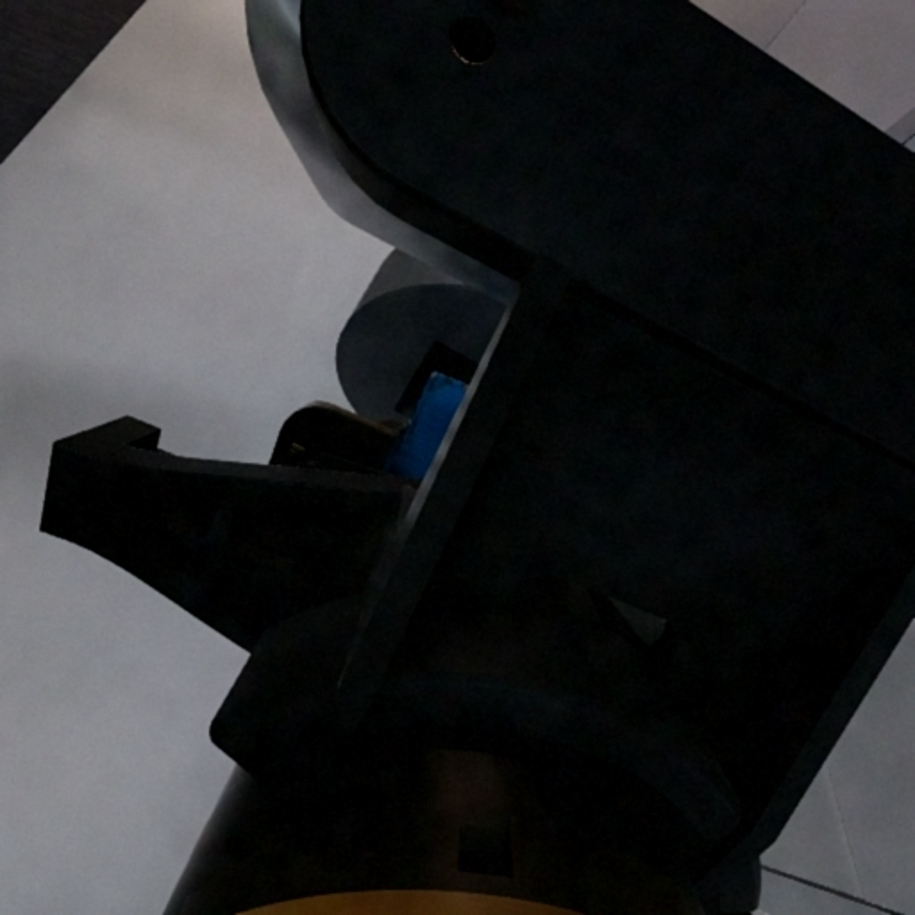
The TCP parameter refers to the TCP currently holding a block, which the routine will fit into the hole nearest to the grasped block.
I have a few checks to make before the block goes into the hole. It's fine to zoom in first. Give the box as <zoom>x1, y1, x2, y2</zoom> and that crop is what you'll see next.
<zoom>290, 240, 610, 560</zoom>
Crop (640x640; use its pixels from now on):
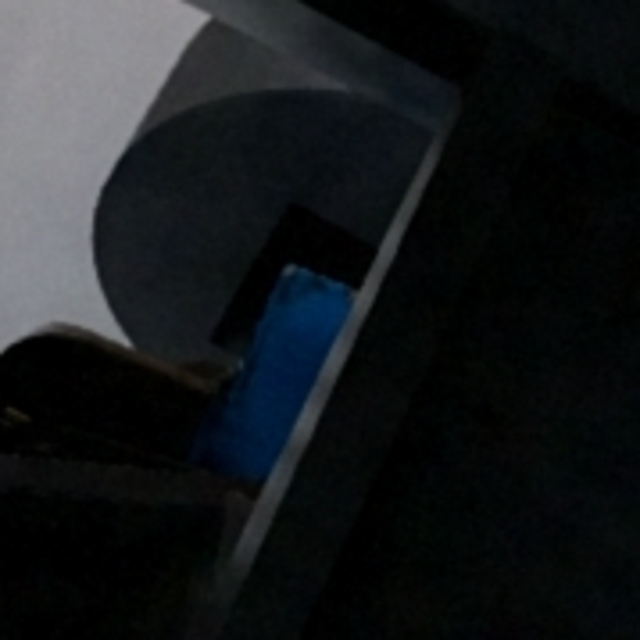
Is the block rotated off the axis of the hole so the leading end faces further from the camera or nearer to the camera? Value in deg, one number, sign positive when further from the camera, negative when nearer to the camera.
-4
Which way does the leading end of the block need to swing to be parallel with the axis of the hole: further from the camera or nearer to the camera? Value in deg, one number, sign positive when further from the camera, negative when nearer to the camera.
+4
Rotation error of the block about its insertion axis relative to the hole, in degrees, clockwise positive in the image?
-6
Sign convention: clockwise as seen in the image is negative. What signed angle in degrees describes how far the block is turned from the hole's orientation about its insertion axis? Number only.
6
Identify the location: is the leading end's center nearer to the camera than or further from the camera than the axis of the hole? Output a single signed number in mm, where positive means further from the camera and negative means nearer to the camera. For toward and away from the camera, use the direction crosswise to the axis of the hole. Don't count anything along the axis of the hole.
-0.9
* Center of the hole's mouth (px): (353, 336)
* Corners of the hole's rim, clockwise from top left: (291, 200), (525, 329), (400, 437), (207, 341)
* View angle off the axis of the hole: 51 deg
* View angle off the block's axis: 57 deg
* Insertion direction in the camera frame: [0.25, -0.81, 0.54]
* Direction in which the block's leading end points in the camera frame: [0.28, -0.83, 0.48]
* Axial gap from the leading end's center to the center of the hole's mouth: 9.7 mm
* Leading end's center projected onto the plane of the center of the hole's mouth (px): (378, 340)
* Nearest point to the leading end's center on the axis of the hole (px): (342, 370)
